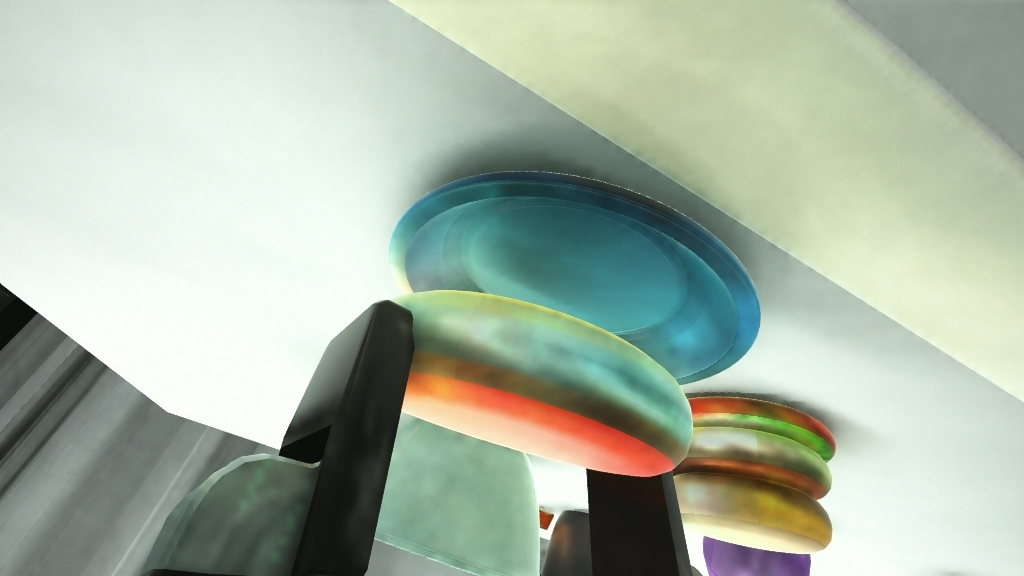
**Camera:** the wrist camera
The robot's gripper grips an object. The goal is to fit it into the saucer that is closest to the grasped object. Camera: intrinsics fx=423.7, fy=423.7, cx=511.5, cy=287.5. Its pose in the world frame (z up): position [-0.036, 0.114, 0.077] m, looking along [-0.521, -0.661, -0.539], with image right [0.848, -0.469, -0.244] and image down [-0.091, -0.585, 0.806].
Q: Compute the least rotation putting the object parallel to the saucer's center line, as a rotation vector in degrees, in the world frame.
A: [-6, 5, 0]
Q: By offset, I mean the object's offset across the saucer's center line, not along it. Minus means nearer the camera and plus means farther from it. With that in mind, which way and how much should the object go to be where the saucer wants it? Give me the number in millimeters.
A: +11.1 mm
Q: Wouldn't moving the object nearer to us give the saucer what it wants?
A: No
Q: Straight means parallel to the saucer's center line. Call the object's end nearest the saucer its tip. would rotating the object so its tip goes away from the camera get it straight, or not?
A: yes
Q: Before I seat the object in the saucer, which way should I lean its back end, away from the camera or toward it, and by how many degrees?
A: Toward the camera, by 8.2 degrees.
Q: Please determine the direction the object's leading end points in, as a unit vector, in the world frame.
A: [0.09, 0.11, -0.99]
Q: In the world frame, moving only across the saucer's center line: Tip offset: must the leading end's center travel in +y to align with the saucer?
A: No
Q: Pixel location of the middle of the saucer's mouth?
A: (562, 314)
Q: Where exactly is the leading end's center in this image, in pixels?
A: (531, 353)
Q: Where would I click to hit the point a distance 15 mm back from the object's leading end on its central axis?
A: (514, 417)
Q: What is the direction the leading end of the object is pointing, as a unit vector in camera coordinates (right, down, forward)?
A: [0.27, -0.87, 0.41]
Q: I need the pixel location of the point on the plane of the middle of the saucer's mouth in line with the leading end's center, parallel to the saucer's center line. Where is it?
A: (547, 288)
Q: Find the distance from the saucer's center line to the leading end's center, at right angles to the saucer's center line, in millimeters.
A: 12.4 mm
